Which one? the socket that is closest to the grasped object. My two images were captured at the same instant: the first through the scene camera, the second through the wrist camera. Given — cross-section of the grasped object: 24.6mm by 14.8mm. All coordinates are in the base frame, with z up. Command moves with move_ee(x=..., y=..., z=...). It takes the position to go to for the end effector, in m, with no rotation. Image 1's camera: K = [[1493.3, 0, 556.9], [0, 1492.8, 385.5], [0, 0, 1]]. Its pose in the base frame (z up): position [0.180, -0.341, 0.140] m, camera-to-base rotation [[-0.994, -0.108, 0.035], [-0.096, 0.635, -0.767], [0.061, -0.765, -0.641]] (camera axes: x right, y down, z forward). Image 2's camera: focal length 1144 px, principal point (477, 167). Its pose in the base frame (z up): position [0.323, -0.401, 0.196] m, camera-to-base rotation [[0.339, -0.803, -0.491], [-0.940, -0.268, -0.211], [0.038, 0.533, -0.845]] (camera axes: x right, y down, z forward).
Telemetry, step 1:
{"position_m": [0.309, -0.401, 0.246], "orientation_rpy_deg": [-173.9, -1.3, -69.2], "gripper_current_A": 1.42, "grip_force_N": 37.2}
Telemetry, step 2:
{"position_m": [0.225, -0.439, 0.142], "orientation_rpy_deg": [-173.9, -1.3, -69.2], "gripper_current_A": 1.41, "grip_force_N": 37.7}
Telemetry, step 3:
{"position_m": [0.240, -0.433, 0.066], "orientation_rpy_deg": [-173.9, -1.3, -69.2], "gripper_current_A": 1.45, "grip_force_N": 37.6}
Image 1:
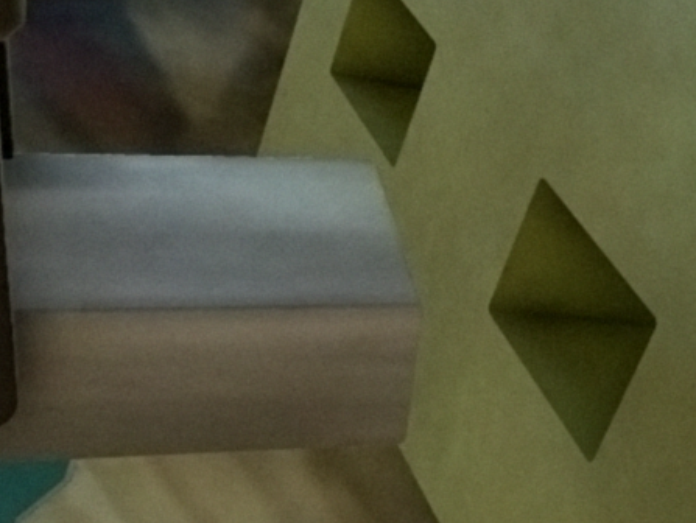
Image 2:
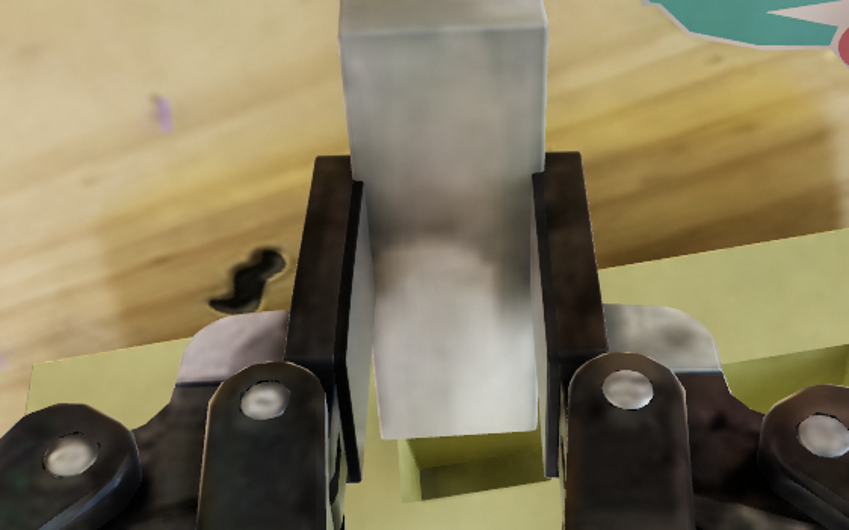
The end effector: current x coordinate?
0.240
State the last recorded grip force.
37.6 N
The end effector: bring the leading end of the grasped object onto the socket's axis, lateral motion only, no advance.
move_ee(x=0.240, y=-0.433, z=0.066)
